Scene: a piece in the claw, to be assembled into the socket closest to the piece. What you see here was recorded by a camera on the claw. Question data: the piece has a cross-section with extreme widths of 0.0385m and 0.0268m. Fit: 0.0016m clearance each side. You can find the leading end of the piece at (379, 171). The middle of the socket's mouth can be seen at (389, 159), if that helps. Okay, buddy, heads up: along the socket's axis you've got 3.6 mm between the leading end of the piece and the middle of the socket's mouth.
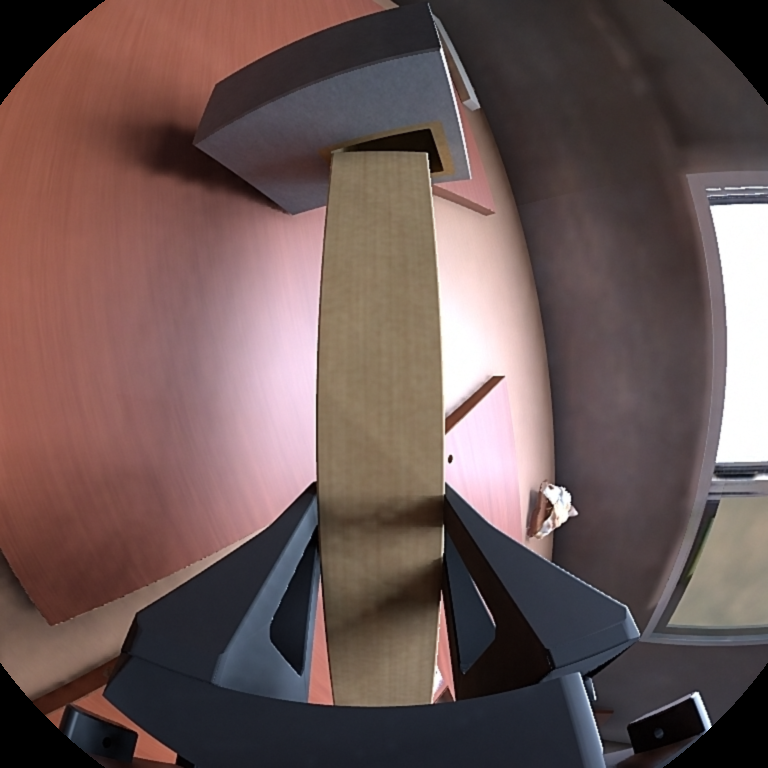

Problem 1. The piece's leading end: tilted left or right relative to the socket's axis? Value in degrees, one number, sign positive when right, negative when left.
0.7
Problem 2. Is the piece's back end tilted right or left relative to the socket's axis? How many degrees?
Left, 0.7 degrees
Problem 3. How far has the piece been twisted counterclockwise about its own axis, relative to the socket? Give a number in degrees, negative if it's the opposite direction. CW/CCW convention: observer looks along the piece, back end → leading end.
-19.5
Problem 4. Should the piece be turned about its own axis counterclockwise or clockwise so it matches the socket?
Counterclockwise
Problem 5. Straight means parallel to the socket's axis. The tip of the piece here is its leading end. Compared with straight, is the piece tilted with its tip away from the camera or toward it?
It's tilted with its tip away from the camera.
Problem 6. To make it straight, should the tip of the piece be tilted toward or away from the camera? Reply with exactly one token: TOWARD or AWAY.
TOWARD
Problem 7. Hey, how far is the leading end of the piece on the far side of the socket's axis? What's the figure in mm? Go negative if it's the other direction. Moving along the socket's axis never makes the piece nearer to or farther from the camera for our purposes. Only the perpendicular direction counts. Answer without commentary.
4.3
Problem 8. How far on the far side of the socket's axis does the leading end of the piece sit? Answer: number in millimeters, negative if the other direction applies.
4.3
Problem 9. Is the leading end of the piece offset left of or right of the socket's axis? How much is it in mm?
Left, 4.5 mm
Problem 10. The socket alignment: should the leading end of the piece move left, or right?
Right
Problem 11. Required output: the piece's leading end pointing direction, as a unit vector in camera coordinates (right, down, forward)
[-0.01, -0.99, 0.12]
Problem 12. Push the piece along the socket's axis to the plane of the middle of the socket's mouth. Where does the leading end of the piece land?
(379, 165)
